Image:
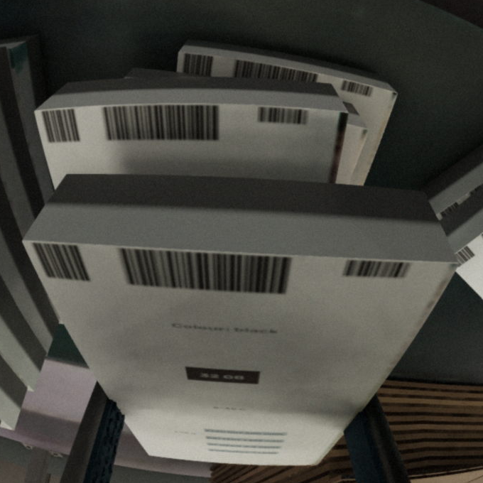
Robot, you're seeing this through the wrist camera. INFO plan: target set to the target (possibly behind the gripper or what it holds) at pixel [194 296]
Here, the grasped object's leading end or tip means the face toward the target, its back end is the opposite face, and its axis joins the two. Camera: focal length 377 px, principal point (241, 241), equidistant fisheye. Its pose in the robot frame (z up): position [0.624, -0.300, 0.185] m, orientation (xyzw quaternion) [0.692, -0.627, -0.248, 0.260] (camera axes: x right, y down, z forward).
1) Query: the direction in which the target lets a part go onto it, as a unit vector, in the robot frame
[0.00, 0.00, -1.00]
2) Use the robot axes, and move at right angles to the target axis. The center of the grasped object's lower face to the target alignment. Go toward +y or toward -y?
+y
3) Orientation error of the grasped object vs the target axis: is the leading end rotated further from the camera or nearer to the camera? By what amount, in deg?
1° nearer
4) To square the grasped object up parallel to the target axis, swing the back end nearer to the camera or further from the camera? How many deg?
1° nearer
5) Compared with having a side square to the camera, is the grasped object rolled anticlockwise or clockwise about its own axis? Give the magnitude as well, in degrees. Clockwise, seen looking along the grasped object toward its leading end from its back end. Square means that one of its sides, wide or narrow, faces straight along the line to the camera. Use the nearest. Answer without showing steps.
1° anticlockwise
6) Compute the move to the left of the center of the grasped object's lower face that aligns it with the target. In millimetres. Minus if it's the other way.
18
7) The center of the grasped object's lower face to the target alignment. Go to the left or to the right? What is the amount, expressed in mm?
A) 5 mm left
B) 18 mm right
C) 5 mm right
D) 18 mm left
D
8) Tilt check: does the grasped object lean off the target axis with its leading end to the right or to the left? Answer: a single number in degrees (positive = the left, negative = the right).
-2
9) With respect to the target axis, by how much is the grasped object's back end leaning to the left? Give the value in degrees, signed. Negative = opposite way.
2
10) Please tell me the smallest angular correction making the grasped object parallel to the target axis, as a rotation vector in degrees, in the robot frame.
[2, 1, 0]
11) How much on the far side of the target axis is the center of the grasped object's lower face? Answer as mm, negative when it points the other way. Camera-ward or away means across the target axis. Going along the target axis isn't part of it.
9
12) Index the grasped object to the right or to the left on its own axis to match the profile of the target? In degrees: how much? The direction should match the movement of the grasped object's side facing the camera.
0°
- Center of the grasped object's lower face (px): (237, 353)
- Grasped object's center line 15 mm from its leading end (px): (235, 389)
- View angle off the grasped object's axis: 60°
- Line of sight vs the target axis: 51°
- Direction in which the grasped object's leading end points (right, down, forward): [0.05, -0.68, 0.73]
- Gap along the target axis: 19 mm
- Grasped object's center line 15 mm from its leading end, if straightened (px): (236, 389)
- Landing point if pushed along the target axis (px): (238, 314)
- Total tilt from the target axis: 2°
